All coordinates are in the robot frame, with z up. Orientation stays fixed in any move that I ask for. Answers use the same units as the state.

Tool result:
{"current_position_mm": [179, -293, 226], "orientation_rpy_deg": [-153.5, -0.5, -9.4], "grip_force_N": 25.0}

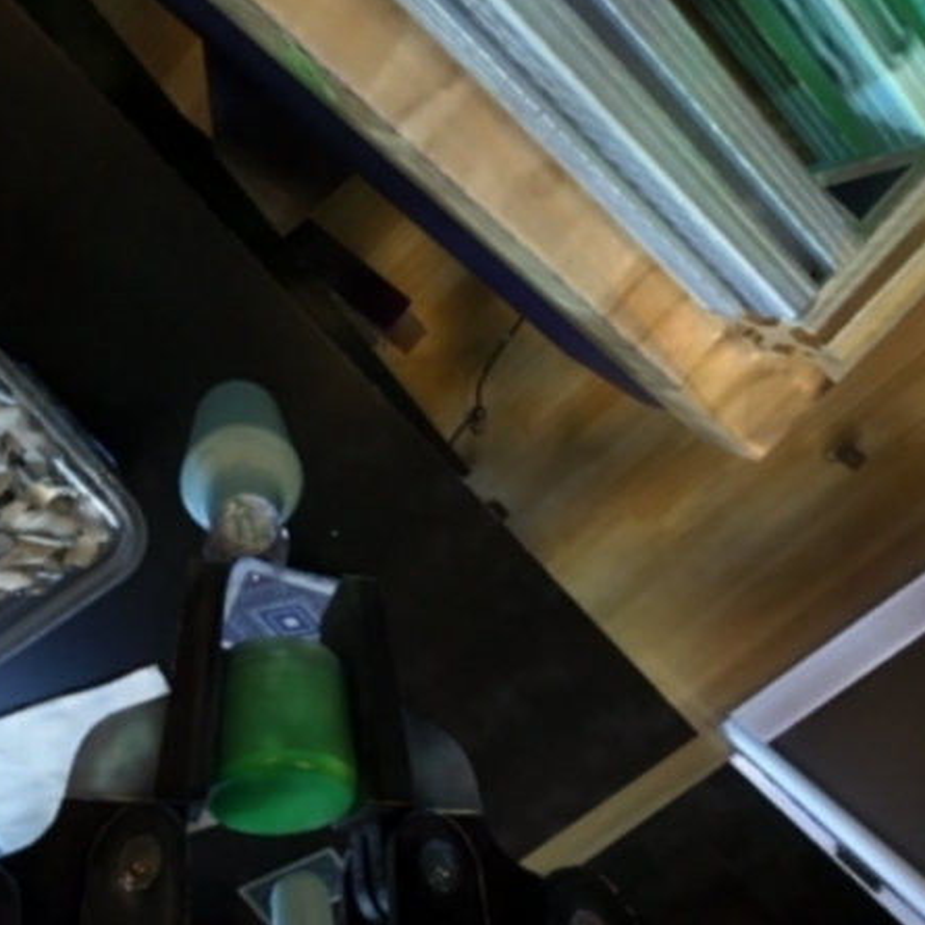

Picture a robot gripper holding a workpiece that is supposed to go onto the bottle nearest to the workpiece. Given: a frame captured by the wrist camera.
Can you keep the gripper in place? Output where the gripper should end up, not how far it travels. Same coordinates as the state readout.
[179, -293, 226]
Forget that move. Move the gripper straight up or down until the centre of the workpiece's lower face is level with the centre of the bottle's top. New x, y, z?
[179, -293, 189]
